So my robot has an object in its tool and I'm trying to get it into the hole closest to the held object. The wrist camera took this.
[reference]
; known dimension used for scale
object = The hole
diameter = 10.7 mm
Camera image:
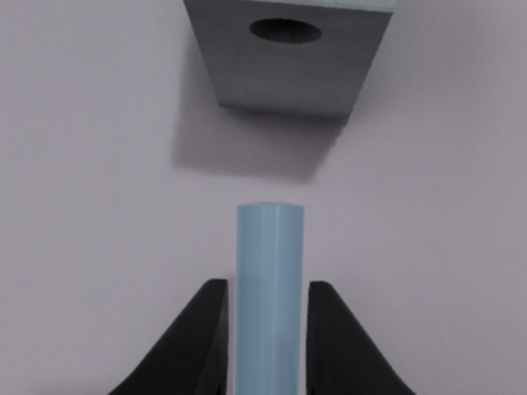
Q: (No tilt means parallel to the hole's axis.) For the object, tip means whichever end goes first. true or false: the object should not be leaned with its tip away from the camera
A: false
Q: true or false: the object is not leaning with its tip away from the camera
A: true
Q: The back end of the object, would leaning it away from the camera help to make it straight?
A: No
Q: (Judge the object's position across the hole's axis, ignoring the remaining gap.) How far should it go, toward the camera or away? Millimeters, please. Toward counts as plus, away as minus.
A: +6.7 mm
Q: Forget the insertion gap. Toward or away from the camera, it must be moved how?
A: Toward the camera
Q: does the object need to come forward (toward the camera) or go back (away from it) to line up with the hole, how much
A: forward, 6.7 mm
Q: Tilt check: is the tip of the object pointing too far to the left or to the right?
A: left
